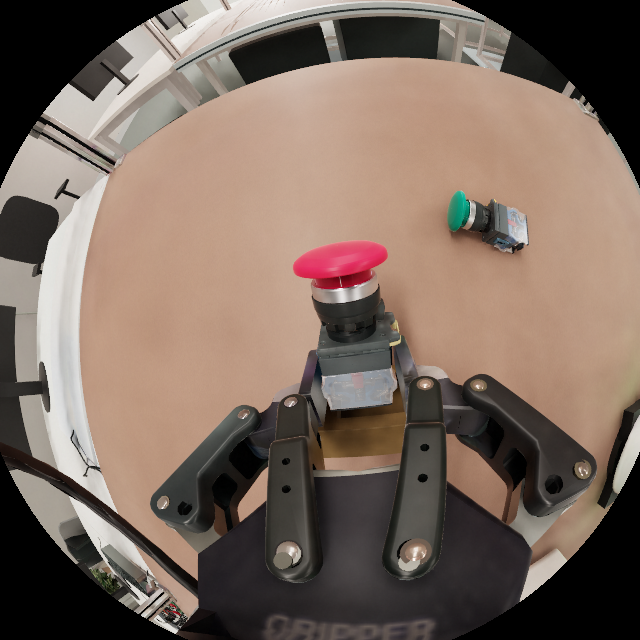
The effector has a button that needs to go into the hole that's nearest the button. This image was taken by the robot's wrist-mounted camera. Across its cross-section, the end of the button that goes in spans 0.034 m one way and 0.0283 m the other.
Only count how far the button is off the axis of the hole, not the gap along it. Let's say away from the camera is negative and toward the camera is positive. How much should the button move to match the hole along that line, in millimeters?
-3 mm

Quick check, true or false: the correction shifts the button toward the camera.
False

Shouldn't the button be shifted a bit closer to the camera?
No

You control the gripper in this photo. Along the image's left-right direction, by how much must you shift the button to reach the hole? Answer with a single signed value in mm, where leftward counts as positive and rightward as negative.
-5 mm
